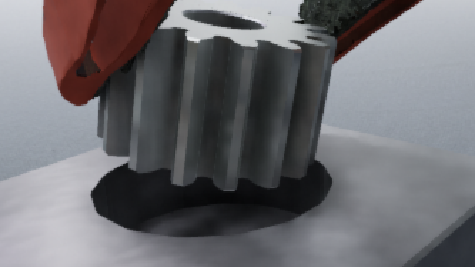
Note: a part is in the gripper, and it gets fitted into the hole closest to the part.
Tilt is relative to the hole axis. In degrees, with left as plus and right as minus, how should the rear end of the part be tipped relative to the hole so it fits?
+11°
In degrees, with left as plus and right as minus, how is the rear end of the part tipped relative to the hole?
-11°
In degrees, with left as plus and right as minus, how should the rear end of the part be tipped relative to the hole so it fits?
+11°
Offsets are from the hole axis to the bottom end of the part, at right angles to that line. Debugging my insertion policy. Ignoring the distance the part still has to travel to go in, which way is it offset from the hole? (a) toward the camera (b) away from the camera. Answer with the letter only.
b
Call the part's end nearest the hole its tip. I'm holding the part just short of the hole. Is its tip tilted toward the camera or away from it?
Away from the camera.
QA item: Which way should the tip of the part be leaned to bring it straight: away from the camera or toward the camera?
The tip should be leaned 2° toward the camera.
